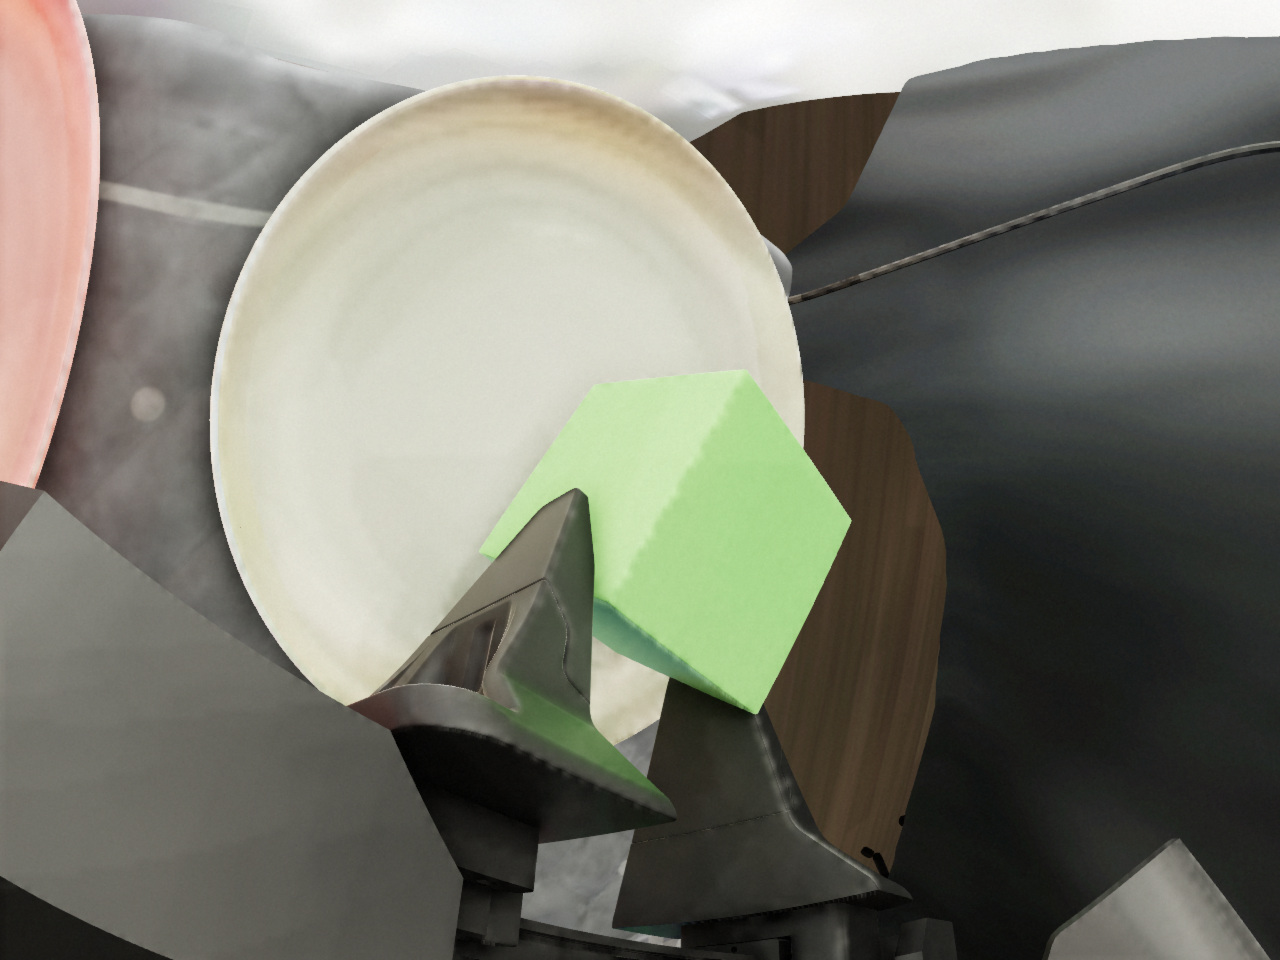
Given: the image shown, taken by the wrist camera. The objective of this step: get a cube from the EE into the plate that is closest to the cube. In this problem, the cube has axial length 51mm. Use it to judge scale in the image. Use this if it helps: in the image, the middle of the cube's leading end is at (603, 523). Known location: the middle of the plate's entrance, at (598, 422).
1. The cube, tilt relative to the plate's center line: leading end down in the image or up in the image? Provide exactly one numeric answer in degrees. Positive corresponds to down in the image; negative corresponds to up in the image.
1
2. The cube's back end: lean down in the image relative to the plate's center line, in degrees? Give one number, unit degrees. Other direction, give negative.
-1
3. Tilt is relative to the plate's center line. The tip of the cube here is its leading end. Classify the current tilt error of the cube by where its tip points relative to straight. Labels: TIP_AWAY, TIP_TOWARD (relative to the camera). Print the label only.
TIP_AWAY
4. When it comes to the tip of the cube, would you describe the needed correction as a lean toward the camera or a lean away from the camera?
Toward
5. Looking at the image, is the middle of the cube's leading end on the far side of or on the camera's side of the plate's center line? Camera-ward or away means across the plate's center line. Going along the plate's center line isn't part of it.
camera's side
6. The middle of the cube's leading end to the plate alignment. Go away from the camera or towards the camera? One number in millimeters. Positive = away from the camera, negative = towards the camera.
5
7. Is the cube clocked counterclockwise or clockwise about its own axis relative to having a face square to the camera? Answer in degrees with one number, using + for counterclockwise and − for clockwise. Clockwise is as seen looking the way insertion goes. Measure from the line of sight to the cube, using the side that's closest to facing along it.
-26
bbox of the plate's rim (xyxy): [222, 82, 802, 761]
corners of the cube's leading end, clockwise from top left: (593, 383), (703, 501), (614, 652), (476, 551)
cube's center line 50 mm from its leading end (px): (757, 553)
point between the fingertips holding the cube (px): (633, 565)
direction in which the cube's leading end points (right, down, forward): [-0.63, -0.06, 0.78]
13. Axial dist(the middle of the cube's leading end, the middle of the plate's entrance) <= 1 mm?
no
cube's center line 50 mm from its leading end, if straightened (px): (763, 557)
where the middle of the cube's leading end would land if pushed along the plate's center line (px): (573, 516)
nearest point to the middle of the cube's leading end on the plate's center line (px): (630, 423)
